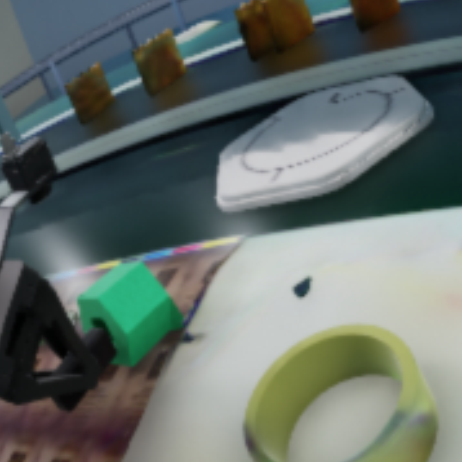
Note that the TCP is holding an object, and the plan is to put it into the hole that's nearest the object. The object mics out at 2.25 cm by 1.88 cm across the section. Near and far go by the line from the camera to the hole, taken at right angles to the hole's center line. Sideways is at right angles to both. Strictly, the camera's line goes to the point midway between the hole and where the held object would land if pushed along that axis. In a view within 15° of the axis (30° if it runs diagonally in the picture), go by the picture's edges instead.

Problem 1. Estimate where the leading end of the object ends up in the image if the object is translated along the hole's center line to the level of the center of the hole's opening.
x=107, y=337

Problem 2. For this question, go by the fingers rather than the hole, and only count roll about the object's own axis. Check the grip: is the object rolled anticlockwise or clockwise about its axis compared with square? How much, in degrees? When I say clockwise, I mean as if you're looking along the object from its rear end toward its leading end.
Unclear from this view: probably between 4° clockwise and 33° anticlockwise. A closer look or another angle would help.

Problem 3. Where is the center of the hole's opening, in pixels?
x=103, y=332

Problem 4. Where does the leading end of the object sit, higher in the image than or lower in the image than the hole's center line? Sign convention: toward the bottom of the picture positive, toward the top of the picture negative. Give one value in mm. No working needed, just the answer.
4.2

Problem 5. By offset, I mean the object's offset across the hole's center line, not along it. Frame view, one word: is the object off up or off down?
down

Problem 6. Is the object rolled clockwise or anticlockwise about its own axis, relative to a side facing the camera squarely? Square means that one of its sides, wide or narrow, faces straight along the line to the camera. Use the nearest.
Clockwise

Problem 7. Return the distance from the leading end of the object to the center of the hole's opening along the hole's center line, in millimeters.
1.2 mm

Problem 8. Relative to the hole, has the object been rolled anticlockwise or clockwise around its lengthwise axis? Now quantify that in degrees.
Can't tell exactly from this view: somewhere between 18° clockwise and 18° anticlockwise. I'd look again from closer, or from another side.

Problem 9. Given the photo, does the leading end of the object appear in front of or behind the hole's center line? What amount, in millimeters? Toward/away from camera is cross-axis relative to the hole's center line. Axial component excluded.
Can't tell exactly from this view: somewhere between 8.0 mm in front and 11.0 mm behind. I'd look again from closer, or from another side.

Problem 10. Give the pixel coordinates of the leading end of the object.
x=106, y=338
